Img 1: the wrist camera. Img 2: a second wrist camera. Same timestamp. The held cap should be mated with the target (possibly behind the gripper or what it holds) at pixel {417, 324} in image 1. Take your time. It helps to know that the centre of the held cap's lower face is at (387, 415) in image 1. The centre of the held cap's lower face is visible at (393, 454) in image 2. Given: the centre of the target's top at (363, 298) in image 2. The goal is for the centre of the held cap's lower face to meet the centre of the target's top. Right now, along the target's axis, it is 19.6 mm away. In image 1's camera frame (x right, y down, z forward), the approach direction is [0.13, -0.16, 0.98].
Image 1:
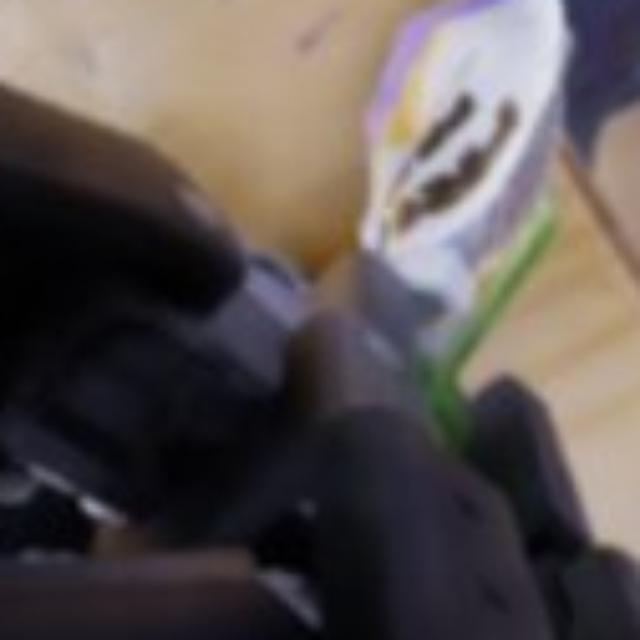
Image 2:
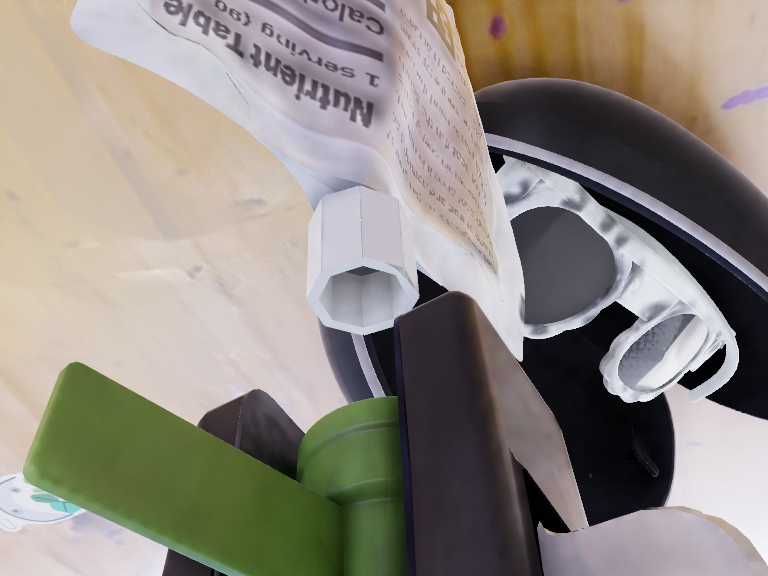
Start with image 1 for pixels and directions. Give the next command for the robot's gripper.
Tilt the held cap's tail end 4° farther from the camera, pivoting on its leading end. Shift the held cap 3 mm closer to the camera. Then guide it straight on.
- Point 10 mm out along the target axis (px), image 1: (405, 358)
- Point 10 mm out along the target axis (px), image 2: (366, 367)
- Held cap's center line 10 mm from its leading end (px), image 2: (394, 548)
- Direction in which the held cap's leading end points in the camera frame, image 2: [0.00, -0.67, 0.74]
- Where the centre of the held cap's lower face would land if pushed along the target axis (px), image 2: (382, 305)
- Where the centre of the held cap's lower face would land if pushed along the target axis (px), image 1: (411, 342)

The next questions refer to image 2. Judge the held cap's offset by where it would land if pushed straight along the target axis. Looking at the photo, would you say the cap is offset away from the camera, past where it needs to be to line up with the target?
Yes

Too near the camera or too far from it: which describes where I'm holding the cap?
Too far from it.

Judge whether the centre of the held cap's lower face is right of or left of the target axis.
Right

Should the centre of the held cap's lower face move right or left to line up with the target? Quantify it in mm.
2 mm left
